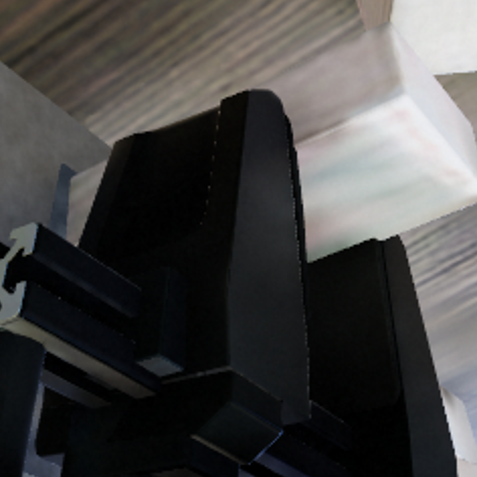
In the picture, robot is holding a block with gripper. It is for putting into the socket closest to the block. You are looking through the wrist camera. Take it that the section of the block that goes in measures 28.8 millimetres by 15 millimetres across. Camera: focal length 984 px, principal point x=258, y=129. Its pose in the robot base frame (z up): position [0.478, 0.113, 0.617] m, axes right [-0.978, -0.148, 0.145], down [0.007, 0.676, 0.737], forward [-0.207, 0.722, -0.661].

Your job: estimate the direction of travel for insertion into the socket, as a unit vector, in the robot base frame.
[0.73, 0.65, -0.21]

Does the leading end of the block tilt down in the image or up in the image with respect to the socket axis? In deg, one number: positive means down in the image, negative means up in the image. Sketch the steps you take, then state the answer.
Leading end at x=123, y=252
50 mm back along its center line: x=385, y=136
If it were straight, that would be at x=390, y=171
The difference has a component of 35.1 px up in the image
At about 6.8 px/mm, that's 35.1 / 6.8 = 5.2 mm
Its rear end leans asin(5.2 / 50) = 6° that way, so its leading end points down in the image
Answer: 6

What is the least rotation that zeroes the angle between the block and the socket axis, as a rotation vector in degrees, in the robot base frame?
[-5, 5, 0]

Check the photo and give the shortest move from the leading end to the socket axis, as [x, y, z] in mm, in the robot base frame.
[-0.1, 0.1, 0.0]

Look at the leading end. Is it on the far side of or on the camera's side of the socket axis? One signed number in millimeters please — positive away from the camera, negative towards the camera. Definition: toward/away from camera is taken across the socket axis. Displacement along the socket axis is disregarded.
-0.1

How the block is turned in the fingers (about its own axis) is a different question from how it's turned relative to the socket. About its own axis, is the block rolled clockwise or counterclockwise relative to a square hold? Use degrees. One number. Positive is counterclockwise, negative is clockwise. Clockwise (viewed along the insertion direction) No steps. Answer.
1

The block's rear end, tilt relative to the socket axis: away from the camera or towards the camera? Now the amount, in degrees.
Away, 4°

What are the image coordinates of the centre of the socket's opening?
x=117, y=254

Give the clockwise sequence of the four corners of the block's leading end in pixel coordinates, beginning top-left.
x=68, y=176, x=174, y=252, x=175, y=324, x=62, y=253

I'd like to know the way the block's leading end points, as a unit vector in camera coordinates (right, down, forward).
[-0.84, 0.39, 0.38]

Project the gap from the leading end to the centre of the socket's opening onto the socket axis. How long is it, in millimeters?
1.3 mm

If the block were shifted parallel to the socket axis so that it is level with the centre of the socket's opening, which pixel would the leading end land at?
x=117, y=254
